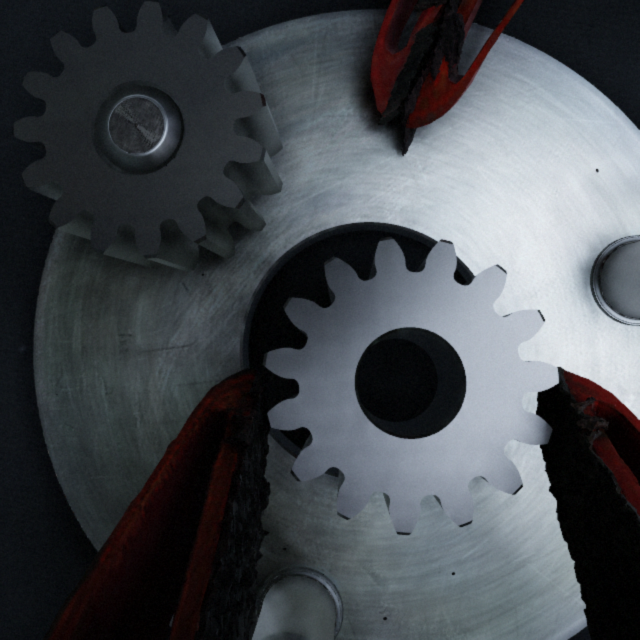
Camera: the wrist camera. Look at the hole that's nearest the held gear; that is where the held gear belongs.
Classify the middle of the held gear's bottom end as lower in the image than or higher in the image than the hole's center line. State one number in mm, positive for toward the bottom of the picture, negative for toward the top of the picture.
4.7

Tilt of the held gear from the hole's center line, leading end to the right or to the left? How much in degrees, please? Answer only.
left, 1°

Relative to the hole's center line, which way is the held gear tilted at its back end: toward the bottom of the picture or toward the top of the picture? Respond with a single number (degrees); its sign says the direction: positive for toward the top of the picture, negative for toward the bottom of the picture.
4

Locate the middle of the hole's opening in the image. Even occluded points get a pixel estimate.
(368, 351)

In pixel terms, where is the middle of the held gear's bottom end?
(395, 380)

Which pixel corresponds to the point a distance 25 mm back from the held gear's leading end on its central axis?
(410, 382)

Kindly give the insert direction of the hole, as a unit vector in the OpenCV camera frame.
[0.05, 0.01, 1.00]

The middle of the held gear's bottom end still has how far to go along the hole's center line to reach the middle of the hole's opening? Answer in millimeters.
Unclear when looking along the axis: about 0 to 14 mm. A look from the side would help.

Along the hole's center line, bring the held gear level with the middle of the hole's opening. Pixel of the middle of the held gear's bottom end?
(392, 375)

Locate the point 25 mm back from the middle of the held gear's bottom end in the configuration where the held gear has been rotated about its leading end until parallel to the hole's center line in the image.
(407, 395)

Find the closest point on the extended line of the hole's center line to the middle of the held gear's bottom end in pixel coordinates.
(369, 354)

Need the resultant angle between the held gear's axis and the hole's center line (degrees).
4°
